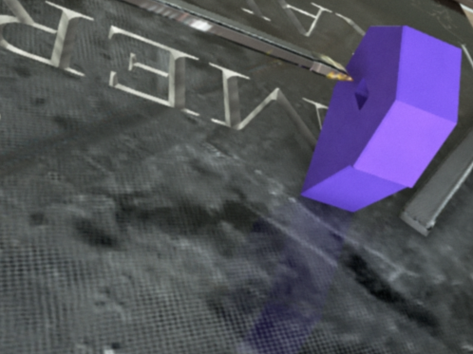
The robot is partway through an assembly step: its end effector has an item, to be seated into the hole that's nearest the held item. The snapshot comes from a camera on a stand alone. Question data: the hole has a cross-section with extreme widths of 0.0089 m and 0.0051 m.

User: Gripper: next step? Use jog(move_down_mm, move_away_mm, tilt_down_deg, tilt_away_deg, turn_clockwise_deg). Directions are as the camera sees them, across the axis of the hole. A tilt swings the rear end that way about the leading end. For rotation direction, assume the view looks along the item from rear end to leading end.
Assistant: jog(3.1, 0.1, -1, 1, 10)
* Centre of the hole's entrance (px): x=361, y=93
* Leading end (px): x=350, y=75
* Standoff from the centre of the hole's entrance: 4.6 mm
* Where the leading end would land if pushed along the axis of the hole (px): x=366, y=82
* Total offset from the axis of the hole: 3.1 mm
